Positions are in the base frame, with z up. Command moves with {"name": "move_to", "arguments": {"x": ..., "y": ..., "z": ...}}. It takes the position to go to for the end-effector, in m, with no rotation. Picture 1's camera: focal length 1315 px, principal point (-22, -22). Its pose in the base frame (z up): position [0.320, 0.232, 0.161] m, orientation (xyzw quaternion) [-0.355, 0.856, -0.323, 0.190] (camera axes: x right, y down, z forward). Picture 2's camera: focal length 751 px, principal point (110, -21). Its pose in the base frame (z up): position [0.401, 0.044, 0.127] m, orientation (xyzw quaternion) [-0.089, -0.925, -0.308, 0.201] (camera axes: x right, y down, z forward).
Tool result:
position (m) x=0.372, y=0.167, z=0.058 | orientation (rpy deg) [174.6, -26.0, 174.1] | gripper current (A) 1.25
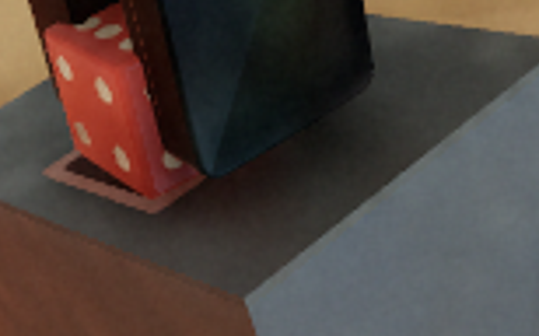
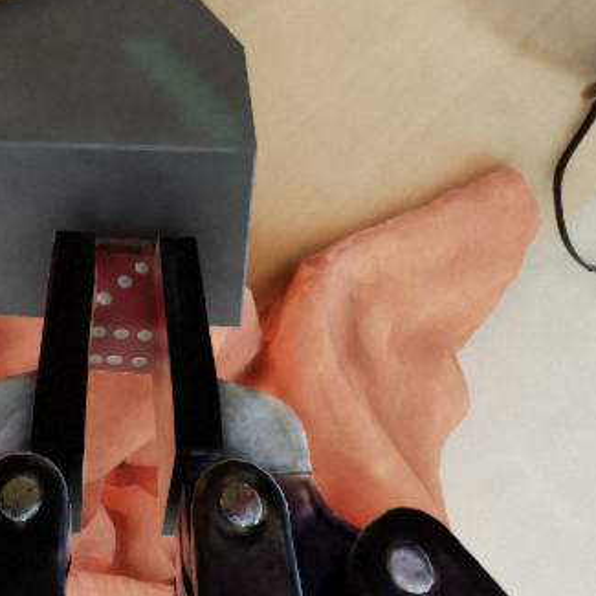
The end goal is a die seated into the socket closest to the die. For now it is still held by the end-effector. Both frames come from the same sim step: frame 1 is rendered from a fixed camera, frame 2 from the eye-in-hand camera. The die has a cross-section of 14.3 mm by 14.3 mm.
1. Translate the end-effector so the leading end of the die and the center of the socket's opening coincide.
{"name": "move_to", "arguments": {"x": 0.374, "y": 0.167, "z": 0.056}}
